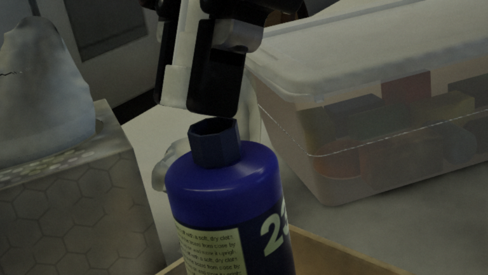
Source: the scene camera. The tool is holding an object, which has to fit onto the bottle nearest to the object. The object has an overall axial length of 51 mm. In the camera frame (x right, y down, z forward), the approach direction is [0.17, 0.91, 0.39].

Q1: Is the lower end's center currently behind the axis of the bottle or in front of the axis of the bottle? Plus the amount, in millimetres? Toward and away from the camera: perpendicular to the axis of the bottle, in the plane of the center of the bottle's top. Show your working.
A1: Lower end at (191, 108), bottle at (212, 126)
Gap along the axis ≈ 6.8 mm
Pushed straight on, it lands at (195, 123)
Its miss has a component of 6.3 px away from the viewer
Scale that way ≈ 0.82 px/mm
Offset = 6.3 / 0.82 = 7.7 mm
Final answer: behind, 7.7 mm
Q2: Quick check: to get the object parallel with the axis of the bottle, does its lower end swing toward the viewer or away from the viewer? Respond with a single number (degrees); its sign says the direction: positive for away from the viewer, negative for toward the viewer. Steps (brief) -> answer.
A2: If it were straight, the object would be seen about 71° from end-on
It's seen about 87° from end-on
Its tail end leans 87 - 71 = 16° away from the viewer, so its lower end points toward the viewer
Final answer: 16
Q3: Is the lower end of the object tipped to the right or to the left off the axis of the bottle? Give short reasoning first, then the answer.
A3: Lower end at (191, 108)
30 mm back along its center line: (201, 39)
If it were straight, that would be at (176, 41)
The difference has a component of 25.0 px to the right
At about 2.38 px/mm, that's 25.0 / 2.38 = 10.5 mm
Its tail end leans asin(10.5 / 30) = 20° that way, so its lower end points to the left
Final answer: left
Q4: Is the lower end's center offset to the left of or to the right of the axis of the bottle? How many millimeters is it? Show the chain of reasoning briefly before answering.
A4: Lower end at (191, 108), bottle at (212, 126)
Gap along the axis ≈ 6.8 mm
Pushed straight on, it lands at (195, 123)
Its miss has a component of 16.0 px to the left
Scale that way ≈ 2.31 px/mm
Offset = 16.0 / 2.31 = 6.9 mm
Final answer: left, 6.9 mm
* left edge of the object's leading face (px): (159, 104)
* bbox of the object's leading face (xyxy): [160, 104, 223, 113]
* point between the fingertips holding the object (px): (191, 110)
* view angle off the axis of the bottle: 69°
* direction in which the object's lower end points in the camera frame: [-0.15, 0.98, 0.09]
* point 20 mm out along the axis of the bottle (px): (202, 81)
